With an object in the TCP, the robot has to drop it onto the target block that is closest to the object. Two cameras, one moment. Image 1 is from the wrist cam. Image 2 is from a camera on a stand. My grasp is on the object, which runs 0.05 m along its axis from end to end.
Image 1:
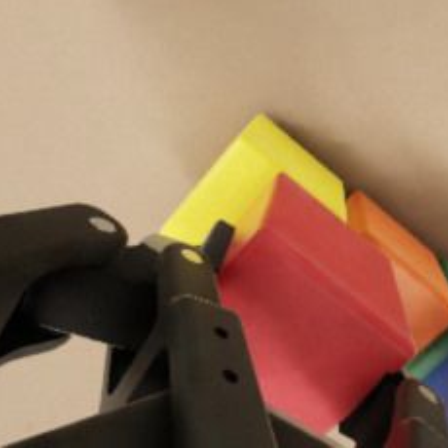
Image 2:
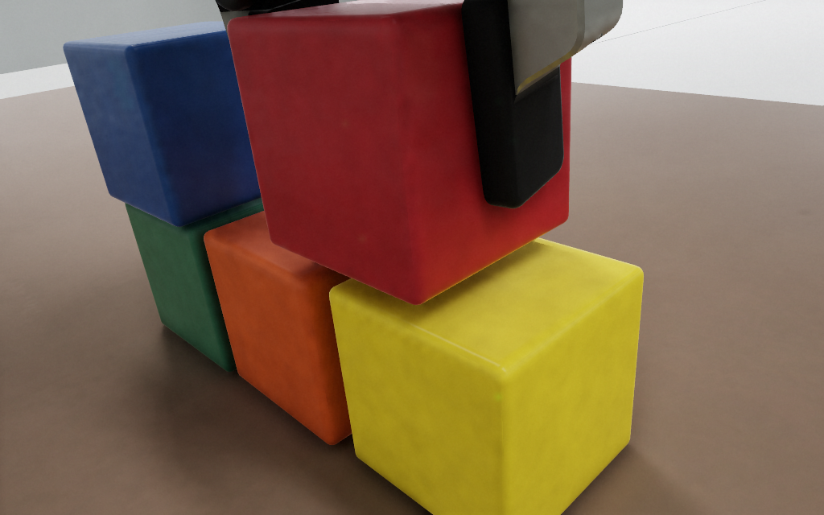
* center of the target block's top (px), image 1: [251, 229]
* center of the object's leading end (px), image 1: [291, 264]
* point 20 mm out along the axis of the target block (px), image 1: [241, 254]
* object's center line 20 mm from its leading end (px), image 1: [286, 295]
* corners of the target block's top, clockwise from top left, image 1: [240, 133], [349, 224], [261, 315], [156, 234]
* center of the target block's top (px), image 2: [483, 276]
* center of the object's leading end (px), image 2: [418, 234]
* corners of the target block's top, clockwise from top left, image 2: [324, 287], [472, 215], [647, 265], [501, 374]
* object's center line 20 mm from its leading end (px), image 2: [410, 149]
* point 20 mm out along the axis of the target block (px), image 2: [479, 189]
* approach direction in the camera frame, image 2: [0.09, 0.90, 0.43]
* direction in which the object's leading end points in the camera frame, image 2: [0.09, 0.90, 0.43]
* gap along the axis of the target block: 6.2 mm
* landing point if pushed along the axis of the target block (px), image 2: [420, 258]
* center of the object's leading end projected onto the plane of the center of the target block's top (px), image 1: [292, 256]

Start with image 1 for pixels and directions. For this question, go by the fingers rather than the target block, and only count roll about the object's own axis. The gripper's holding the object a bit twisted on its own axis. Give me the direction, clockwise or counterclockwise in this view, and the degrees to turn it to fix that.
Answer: Counterclockwise, 7.5°

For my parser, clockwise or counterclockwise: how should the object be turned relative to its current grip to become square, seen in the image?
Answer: counterclockwise

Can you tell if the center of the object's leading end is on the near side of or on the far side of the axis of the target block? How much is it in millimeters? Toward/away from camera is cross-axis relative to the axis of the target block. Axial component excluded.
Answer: 5.9 mm to the far side

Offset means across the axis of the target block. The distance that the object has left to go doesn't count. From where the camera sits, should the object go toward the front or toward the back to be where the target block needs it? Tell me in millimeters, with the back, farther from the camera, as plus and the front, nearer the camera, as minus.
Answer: -5.9 mm

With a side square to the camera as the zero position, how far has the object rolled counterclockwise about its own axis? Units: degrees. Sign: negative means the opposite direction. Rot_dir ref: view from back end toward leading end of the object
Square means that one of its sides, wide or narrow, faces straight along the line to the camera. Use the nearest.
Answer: -32.1

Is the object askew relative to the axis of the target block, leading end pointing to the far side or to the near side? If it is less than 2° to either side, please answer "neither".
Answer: neither

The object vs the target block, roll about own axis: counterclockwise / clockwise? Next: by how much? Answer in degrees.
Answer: 0.4° counterclockwise

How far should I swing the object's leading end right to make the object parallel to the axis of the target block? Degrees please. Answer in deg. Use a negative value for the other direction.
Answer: 0.3

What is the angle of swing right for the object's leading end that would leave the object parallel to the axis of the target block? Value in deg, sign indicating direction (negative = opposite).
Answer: 0.3

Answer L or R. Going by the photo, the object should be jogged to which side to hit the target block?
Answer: L

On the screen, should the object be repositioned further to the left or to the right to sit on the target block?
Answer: It should be repositioned further to the left.
